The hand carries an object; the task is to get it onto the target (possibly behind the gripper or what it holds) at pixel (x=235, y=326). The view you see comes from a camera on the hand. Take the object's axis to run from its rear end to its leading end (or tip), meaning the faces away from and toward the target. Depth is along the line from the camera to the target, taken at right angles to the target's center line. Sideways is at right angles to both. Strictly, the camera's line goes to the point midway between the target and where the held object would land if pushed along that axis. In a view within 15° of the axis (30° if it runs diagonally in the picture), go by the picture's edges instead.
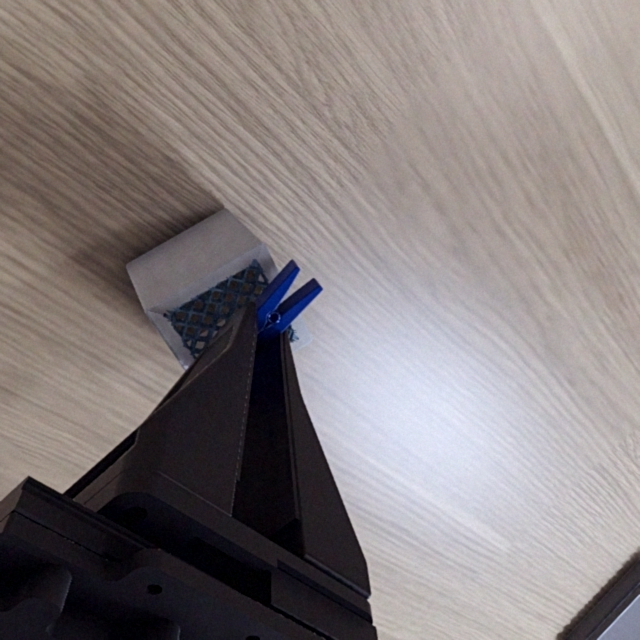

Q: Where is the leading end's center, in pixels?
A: [254, 325]
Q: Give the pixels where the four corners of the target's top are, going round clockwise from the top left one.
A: [142, 311], [263, 239], [315, 340], [208, 407]
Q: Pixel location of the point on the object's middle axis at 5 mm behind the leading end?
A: [256, 331]
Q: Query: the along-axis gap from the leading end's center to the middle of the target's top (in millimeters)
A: 4
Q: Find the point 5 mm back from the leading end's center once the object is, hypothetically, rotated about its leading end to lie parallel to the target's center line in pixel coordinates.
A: [259, 332]
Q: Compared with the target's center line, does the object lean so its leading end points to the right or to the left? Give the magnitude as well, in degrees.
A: 7° right
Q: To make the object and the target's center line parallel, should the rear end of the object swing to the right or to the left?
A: right
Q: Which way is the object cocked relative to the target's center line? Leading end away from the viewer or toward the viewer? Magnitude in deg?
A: 8° away
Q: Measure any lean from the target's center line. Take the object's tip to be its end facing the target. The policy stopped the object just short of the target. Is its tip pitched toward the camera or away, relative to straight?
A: Its tip is pitched away from the camera.
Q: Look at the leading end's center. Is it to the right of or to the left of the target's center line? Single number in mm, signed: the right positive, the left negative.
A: 5
